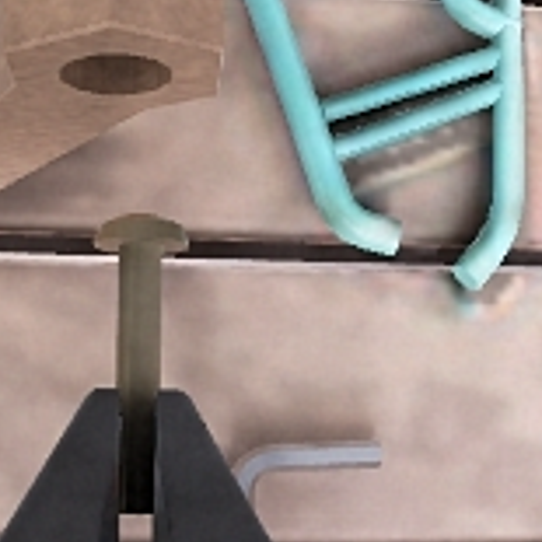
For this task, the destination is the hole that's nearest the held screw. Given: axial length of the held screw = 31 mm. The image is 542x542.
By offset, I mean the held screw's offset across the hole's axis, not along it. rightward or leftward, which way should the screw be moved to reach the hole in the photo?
leftward

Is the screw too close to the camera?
No.

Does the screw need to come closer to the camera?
Yes.

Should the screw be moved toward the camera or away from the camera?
toward the camera
